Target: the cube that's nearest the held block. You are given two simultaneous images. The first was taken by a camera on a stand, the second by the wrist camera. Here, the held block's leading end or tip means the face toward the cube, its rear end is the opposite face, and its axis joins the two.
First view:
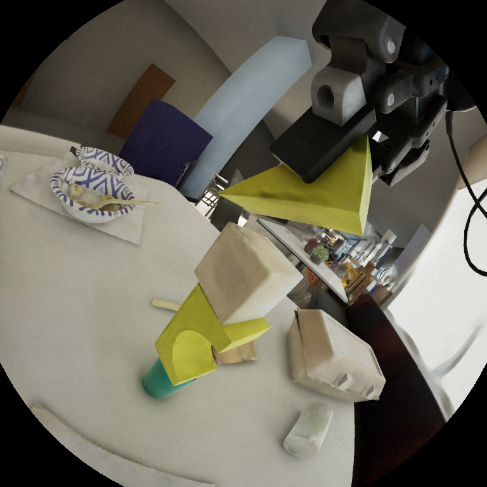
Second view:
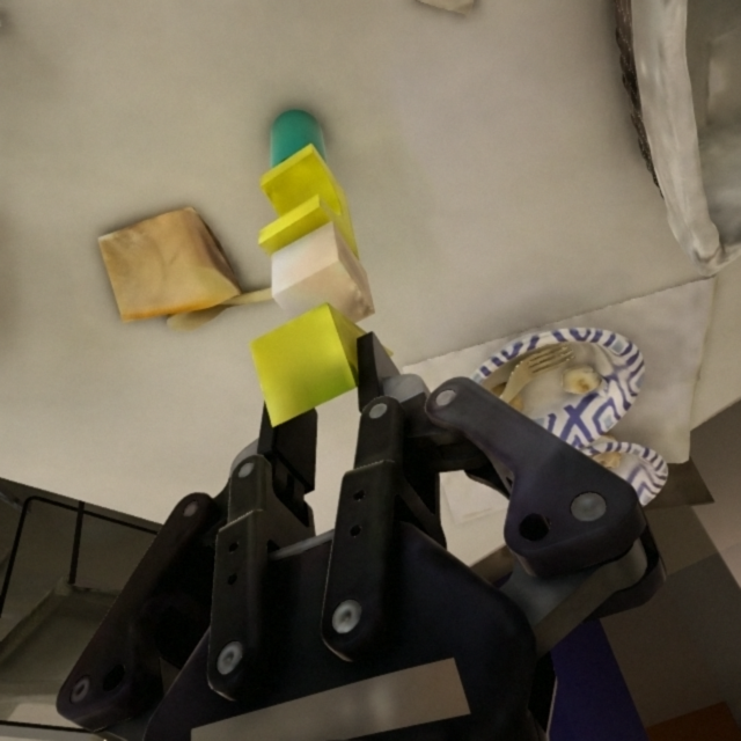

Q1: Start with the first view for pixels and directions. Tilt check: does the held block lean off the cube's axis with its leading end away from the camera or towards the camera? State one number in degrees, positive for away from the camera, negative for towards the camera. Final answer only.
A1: -15
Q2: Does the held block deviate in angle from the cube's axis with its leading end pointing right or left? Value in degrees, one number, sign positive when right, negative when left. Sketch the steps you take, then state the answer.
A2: Leading end at [289, 212]
10 mm back along its center line: [295, 191]
If it were straight, that would be at [304, 194]
The difference has a component of 9.1 px left
At about 2.38 px/mm, that's 9.1 / 2.38 = 3.8 mm
Its rear end leans asin(3.8 / 10) = 22° that way, so its leading end points right
Answer: 22
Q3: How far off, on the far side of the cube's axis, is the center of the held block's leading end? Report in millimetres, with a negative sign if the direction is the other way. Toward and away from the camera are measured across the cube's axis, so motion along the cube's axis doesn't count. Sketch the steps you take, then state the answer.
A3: The first view: leading end at [289, 212], cube at [269, 250]
The second view: leading end at [329, 348], cube at [325, 305]
Let g be the gap along the axis, d the offset away from the first view's camera, and s the offset to the right in the first view
s ≈ -3.5 mm
In the first view it looks 17.5 mm out along the axis: 0.97 g + 0.24 d + 0.01 s = 17.5
In the second view it looks -0.3 mm across the axis (right is positive): -0.55 d - 0.83 s = -0.3
Solving: g = 16.6 mm, d = 5.8 mm
Answer: 5.8
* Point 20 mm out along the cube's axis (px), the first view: [301, 211]
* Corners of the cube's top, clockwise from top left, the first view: [227, 219], [267, 236], [305, 277], [272, 274]
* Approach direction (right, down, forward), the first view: [-0.59, 0.75, 0.30]
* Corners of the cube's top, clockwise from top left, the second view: [269, 296], [339, 258], [377, 313], [312, 346]
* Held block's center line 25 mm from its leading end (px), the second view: [350, 411]
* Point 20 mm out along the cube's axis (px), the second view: [329, 340]
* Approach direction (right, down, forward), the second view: [-0.13, -0.68, 0.72]
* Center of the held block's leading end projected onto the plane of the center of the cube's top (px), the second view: [325, 319]
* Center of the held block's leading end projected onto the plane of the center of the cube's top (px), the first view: [264, 242]
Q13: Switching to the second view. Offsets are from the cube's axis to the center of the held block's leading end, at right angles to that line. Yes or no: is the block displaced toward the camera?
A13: No
